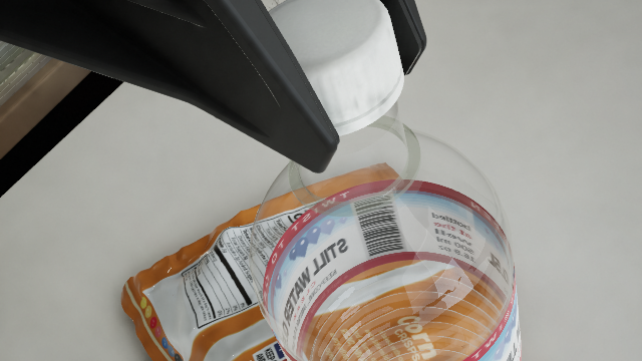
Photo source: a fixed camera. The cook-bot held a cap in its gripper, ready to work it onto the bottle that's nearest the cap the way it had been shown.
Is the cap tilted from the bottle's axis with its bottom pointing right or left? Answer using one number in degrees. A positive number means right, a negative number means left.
+0.8
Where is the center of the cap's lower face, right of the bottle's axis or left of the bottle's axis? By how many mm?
Right, 0.3 mm
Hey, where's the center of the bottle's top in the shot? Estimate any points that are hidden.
(352, 159)
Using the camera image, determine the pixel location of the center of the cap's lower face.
(333, 88)
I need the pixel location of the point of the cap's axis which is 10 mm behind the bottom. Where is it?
(320, 48)
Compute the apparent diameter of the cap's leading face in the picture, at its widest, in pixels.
143 px
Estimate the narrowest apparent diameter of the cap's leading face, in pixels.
88 px
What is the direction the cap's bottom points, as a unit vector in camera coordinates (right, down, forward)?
[0.25, 0.68, 0.69]
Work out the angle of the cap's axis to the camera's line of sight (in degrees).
52.3 degrees
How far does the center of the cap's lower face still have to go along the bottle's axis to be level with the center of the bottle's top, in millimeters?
20.9 mm
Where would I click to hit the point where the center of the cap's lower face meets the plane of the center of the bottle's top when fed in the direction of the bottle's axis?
(354, 160)
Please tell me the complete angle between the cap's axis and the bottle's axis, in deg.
1.7 degrees
